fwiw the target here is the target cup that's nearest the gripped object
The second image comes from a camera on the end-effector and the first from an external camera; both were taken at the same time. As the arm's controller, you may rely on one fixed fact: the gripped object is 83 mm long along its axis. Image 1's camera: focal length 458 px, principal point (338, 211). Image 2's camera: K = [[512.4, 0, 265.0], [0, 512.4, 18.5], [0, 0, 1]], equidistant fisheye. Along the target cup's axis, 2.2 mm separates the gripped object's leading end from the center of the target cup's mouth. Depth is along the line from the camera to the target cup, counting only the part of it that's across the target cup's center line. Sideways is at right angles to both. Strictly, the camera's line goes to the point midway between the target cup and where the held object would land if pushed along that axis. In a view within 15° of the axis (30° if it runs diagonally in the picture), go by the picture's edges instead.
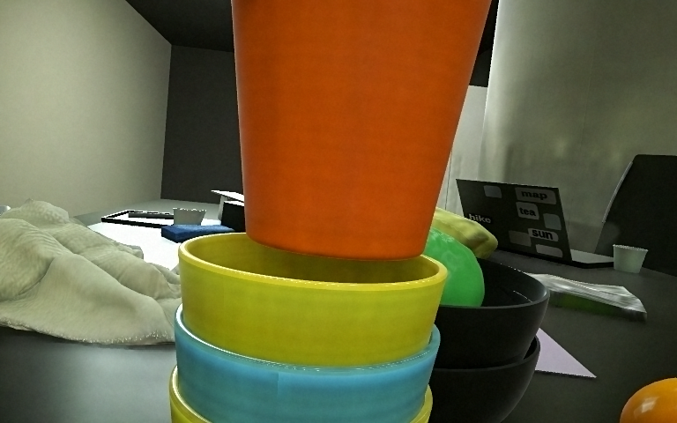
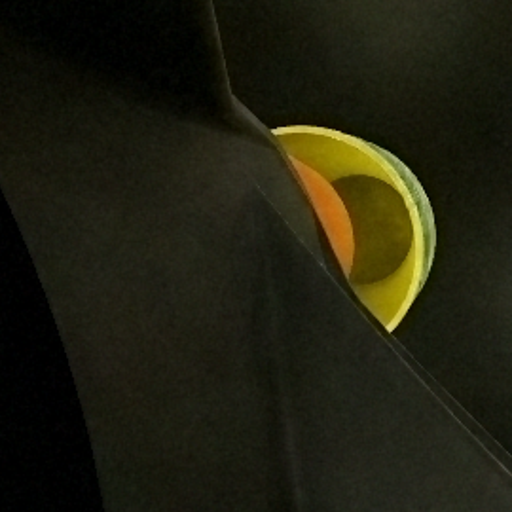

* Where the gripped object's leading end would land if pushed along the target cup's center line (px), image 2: (271, 242)
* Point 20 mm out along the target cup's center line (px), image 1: (321, 186)
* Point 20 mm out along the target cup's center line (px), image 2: (268, 257)
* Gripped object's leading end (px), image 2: (268, 243)

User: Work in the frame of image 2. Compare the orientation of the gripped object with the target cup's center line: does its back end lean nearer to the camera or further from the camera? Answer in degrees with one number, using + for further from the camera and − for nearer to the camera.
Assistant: 1
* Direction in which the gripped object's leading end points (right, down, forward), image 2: [0.41, 0.30, 0.86]

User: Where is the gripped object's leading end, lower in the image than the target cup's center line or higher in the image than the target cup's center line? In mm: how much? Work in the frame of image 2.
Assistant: Higher, 4 mm

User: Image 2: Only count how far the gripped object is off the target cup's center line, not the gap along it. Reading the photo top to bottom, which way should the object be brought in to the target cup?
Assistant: Toward the bottom

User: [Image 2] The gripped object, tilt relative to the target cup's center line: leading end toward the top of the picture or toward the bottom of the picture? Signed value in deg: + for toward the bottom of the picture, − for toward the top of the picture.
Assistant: 0
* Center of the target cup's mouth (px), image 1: (315, 252)

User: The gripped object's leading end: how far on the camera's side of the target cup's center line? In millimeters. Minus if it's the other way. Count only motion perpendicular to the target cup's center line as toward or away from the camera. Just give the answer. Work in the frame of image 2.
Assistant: -7

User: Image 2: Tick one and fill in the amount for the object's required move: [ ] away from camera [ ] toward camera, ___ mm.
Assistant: Toward camera, 7 mm
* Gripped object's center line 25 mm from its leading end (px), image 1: (342, 164)
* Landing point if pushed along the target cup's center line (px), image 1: (334, 251)
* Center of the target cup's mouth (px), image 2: (294, 250)
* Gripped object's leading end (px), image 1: (334, 244)
